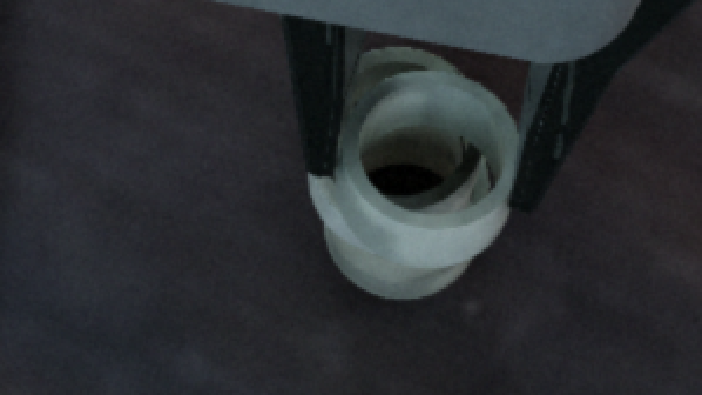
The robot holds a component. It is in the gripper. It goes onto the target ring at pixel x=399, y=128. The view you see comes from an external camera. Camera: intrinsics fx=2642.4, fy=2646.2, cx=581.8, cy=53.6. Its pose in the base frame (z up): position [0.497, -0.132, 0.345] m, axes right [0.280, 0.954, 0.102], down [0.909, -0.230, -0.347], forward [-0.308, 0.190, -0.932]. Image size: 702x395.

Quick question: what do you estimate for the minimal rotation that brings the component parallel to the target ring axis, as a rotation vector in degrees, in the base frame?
[5, 9, 0]
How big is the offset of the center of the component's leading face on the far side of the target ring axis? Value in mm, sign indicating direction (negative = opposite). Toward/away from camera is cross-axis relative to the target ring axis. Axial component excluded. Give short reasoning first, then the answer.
Lower end at (424, 188), target ring at (399, 128)
Gap along the axis ≈ 2.6 mm
Pushed straight on, it lands at (423, 195)
Its miss has a component of 63.3 px towards the camera
Scale that way ≈ 7.89 px/mm
Offset = 63.3 / 7.89 = 8.0 mm
=> -8.0
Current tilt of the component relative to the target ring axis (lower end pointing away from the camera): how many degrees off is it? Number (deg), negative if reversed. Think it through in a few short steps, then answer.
Lower end at (424, 188)
10 mm back along its center line: (432, 149)
If it were straight, that would be at (428, 163)
The difference has a component of 14.0 px away from the camera
At about 8.21 px/mm, that's 14.0 / 8.21 = 1.7 mm
Its rear end leans asin(1.7 / 10) = 10° that way, so its lower end points towards the camera
=> -10
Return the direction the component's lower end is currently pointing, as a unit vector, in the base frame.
[0.15, -0.09, -0.98]
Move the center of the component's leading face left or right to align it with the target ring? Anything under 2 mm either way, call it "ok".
left
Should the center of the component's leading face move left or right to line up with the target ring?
left
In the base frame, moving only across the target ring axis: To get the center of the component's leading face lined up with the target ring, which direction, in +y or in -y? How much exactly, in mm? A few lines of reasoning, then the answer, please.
Move right ≈ -4.0 mm, along [0.38, 0.93, 0.00]
Move away from the camera ≈ 8.0 mm, along [-0.93, 0.38, 0.00]
y: -4.0 × 0.93 + 8.0 × 0.38 = -0.7 mm
=> -y, 0.7 mm
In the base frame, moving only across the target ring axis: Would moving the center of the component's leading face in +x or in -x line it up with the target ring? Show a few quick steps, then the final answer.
Move right ≈ -4.0 mm, along [0.38, 0.93, 0.00]
Move away from the camera ≈ 8.0 mm, along [-0.93, 0.38, 0.00]
x: -4.0 × 0.38 + 8.0 × -0.93 = -9.0 mm
=> -x
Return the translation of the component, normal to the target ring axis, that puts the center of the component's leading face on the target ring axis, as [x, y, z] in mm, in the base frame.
[-8.9, -0.6, 0.0]
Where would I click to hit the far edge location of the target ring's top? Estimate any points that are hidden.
(410, 46)
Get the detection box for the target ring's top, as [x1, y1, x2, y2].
[311, 46, 486, 212]
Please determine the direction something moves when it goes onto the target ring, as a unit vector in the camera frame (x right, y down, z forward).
[-0.10, 0.35, 0.93]
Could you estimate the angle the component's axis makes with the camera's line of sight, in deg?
28°
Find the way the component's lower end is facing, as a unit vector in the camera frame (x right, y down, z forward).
[-0.14, 0.50, 0.86]
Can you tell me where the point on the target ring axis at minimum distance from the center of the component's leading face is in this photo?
(399, 121)
